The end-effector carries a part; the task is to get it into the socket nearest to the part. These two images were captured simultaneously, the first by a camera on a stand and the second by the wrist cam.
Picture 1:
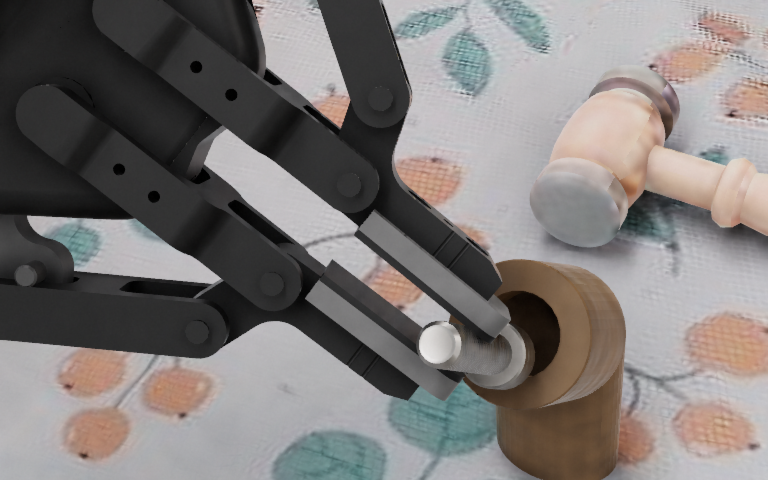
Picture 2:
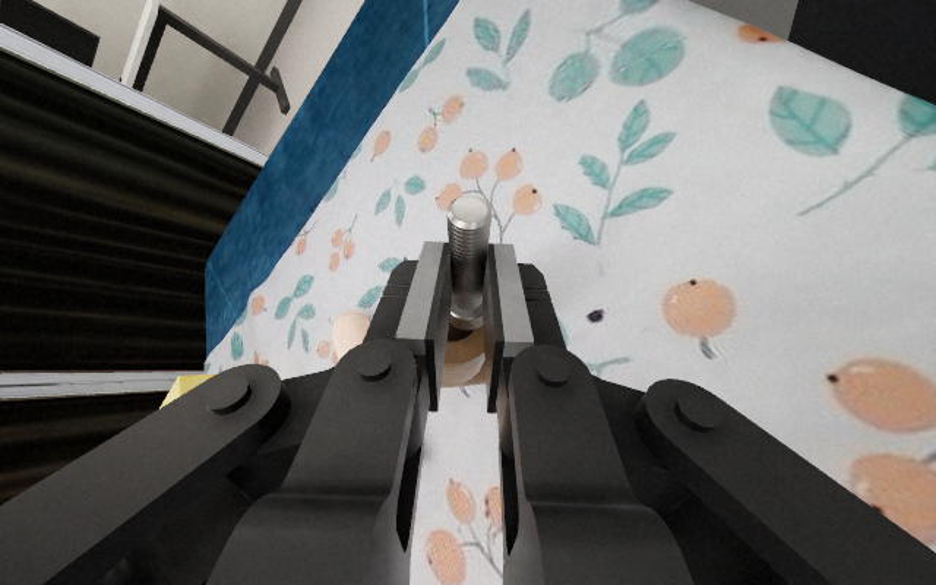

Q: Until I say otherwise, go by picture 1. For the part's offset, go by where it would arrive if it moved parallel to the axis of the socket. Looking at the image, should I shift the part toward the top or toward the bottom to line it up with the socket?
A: Shift it toward the top of the image.
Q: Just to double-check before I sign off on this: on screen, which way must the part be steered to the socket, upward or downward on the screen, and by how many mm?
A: Upward, 4.8 mm
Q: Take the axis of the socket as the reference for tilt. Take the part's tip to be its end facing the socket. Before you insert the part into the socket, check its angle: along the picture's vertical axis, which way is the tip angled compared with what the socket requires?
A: Down
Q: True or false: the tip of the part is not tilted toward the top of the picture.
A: True
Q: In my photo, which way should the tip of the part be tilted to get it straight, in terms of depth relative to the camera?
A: Toward the camera
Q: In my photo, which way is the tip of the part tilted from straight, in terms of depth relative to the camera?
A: Away from the camera
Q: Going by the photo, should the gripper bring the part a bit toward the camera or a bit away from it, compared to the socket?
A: A bit toward the camera, 3.3 mm.
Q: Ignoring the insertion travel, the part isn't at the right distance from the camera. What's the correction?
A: Bring it closer to the camera.
